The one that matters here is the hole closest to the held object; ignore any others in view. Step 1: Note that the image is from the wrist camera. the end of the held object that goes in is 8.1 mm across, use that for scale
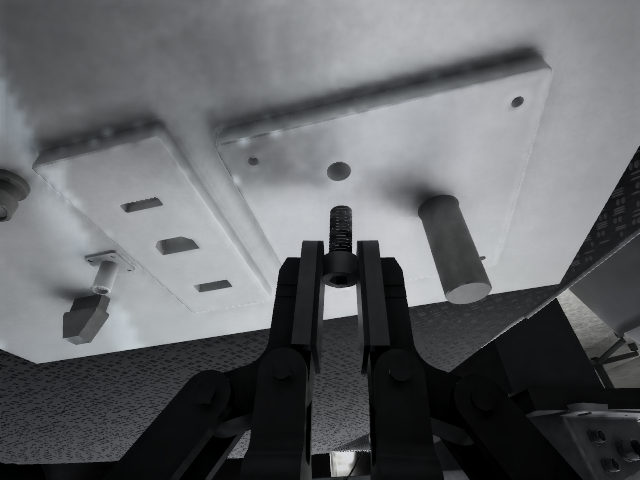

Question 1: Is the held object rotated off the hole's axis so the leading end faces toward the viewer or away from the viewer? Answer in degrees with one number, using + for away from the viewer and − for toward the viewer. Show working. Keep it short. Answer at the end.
If it were straight, the held object would be seen about 47° from end-on
It's seen about 54° from end-on
Its rear end leans 54 - 47 = 7° away from the viewer, so its leading end points toward the viewer
=> -7

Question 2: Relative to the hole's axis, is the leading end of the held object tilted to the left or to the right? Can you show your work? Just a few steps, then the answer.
Leading end at (341, 211)
20 mm back along its center line: (340, 258)
If it were straight, that would be at (346, 254)
The difference has a component of 6.7 px to the left
At about 2.93 px/mm, that's 6.7 / 2.93 = 2.3 mm
Its rear end leans asin(2.3 / 20) = 7° that way, so its leading end points to the right
=> right

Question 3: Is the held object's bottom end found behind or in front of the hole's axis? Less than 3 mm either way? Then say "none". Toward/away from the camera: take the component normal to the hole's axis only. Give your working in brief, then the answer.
Leading end at (341, 211), hole at (338, 171)
Gap along the axis ≈ 12.2 mm
Pushed straight in, it lands at (338, 188)
Its miss has a component of 16.8 px away from the viewer
Scale that way ≈ 1.94 px/mm
Offset = 16.8 / 1.94 = 8.7 mm
=> behind

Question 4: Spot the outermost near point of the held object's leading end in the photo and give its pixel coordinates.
(340, 204)

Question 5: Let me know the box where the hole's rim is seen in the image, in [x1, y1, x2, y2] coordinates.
[326, 162, 350, 180]

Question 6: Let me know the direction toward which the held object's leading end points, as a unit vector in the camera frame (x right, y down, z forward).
[0.04, -0.85, 0.52]
